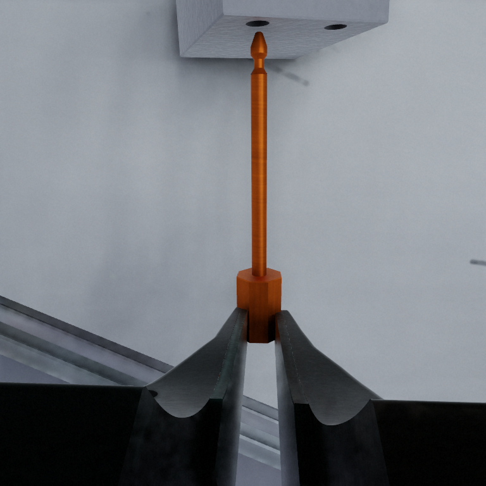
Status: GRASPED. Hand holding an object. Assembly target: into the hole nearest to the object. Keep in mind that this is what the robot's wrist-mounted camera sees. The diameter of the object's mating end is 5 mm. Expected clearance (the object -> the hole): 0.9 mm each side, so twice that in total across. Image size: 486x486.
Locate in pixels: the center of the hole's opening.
(257, 23)
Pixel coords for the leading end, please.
(258, 32)
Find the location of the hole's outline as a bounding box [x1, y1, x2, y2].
[245, 20, 269, 26]
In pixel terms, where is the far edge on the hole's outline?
(257, 26)
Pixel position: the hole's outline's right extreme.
(269, 23)
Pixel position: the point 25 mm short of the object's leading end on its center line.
(259, 120)
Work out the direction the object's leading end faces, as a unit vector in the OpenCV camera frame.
[-0.01, -0.97, -0.25]
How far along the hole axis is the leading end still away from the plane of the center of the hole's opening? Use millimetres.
1.6 mm
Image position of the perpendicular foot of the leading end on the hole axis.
(257, 29)
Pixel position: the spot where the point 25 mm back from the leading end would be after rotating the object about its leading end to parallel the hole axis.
(261, 120)
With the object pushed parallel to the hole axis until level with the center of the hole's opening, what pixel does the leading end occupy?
(258, 26)
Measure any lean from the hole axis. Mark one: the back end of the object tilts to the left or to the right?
left
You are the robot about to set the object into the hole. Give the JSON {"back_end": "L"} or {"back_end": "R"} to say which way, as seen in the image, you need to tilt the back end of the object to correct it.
{"back_end": "R"}
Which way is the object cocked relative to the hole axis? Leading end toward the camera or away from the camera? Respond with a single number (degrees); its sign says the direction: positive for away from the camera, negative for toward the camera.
+1
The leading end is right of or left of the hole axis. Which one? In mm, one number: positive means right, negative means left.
+0.3
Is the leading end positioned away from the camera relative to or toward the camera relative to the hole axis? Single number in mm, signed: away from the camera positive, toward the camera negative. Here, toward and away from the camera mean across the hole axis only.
+3.1
